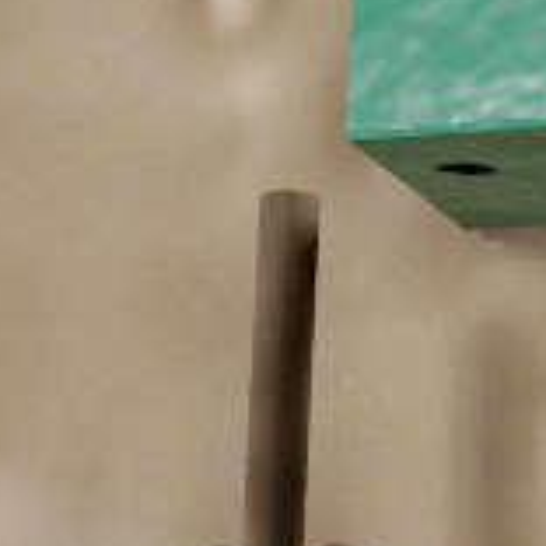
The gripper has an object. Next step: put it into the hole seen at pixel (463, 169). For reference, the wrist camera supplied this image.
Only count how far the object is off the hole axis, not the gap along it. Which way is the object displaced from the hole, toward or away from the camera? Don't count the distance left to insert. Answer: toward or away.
toward
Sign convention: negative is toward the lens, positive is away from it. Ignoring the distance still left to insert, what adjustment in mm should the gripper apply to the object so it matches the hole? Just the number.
9.9
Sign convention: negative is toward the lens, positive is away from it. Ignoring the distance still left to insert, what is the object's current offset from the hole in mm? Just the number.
-9.9
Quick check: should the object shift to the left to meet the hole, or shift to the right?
It should shift to the right.
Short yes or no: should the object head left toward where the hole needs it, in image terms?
No
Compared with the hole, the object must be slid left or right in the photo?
Right
